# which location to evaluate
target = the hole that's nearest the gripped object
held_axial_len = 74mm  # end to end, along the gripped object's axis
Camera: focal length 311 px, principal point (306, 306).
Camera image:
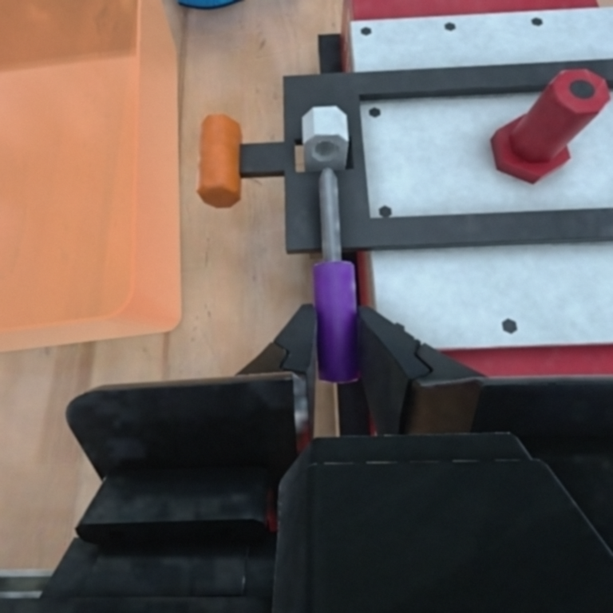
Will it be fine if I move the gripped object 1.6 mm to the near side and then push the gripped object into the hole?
No. That move goes the wrong way. Swing the gripped object's back end 11 degrees to the near side, pivoting on its leading end. Move the gripped object 1.6 mm to the far side. Then guide it straight in.
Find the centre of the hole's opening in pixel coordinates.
(325, 151)
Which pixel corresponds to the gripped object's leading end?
(327, 169)
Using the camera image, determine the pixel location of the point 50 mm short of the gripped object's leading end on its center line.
(334, 309)
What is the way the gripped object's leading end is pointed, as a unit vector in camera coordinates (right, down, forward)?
[-0.05, -1.00, 0.05]
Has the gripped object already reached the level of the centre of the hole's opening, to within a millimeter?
no
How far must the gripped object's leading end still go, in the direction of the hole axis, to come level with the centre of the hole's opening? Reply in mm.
8.9 mm
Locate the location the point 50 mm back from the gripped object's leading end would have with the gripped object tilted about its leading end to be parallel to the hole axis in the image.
(334, 305)
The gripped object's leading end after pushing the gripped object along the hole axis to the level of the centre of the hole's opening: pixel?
(326, 148)
